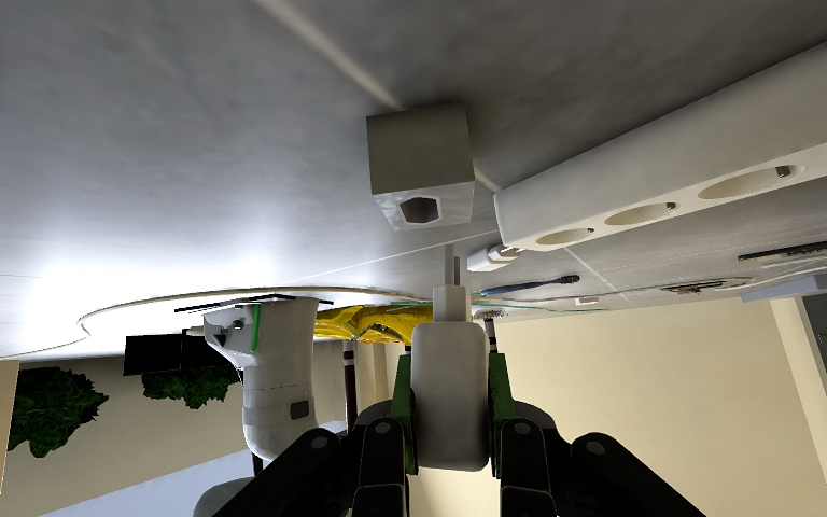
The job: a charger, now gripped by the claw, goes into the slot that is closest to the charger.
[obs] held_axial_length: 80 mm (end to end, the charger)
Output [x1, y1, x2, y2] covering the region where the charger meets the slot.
[160, 37, 640, 517]
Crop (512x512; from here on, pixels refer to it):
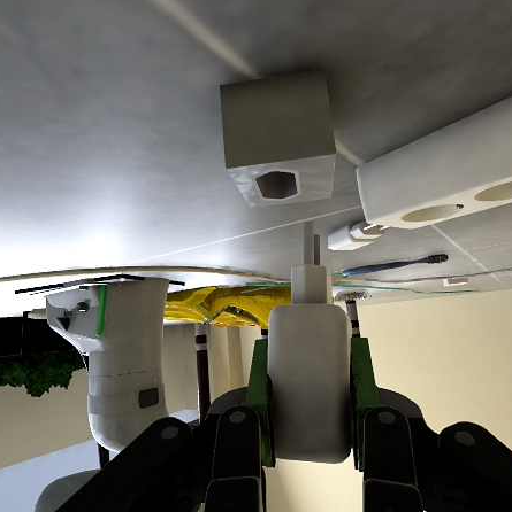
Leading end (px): [312, 229]
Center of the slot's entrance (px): [277, 186]
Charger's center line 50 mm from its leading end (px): [313, 358]
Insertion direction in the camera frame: [-0.09, -0.97, 0.22]
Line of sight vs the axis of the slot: 70°
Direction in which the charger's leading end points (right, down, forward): [0.02, -0.96, 0.28]
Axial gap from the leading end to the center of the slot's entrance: 20 mm
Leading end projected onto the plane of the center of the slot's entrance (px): [306, 183]

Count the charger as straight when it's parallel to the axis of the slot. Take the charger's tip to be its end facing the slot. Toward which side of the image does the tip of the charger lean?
Right

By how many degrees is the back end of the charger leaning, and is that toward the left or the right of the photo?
6°, toward the left.

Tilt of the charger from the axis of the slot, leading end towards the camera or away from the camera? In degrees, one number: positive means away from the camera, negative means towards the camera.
4

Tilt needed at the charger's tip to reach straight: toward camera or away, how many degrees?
Toward, 4°

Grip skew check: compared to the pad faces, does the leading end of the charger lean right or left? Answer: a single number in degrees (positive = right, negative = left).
1
